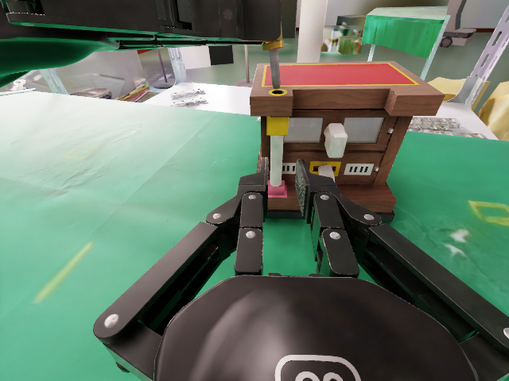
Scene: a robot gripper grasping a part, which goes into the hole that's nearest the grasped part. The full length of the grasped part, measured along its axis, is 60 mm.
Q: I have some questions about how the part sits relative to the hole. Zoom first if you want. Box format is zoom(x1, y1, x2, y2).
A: zoom(220, 20, 320, 120)
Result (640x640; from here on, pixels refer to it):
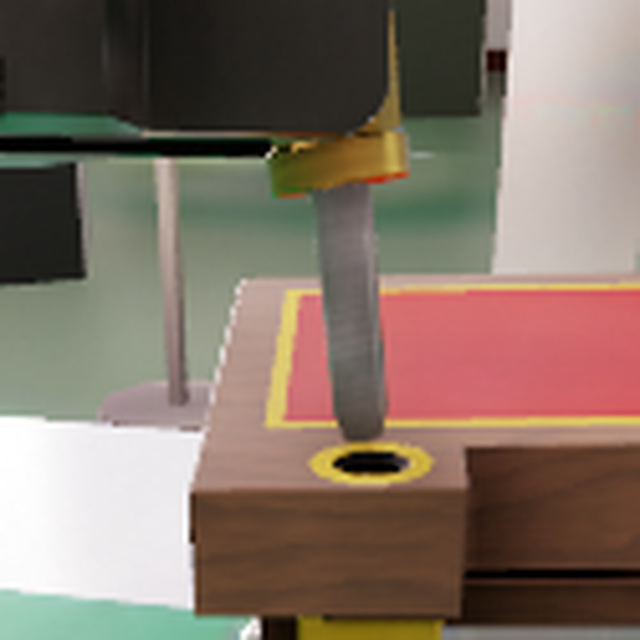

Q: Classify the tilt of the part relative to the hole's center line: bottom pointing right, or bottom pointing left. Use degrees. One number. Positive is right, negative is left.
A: 7

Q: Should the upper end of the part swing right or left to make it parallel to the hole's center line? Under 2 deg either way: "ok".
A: Right

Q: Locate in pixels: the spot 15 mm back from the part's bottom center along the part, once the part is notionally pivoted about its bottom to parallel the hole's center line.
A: (367, 288)

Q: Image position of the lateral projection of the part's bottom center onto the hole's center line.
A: (371, 453)

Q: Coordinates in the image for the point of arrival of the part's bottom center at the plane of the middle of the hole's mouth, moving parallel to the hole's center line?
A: (363, 449)

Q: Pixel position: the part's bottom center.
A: (363, 440)

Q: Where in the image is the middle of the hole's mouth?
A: (371, 462)

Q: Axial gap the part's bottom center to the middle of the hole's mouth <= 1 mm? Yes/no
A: Yes

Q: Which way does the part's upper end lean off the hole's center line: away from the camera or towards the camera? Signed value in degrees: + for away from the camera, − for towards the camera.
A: 12

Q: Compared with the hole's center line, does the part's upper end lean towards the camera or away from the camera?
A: Away

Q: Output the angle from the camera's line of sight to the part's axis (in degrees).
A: 84

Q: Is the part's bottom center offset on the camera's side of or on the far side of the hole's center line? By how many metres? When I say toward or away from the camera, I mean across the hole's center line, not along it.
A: 0.0043 m to the far side

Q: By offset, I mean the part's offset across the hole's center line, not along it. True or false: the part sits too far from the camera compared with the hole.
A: True

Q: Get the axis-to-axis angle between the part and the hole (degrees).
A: 14
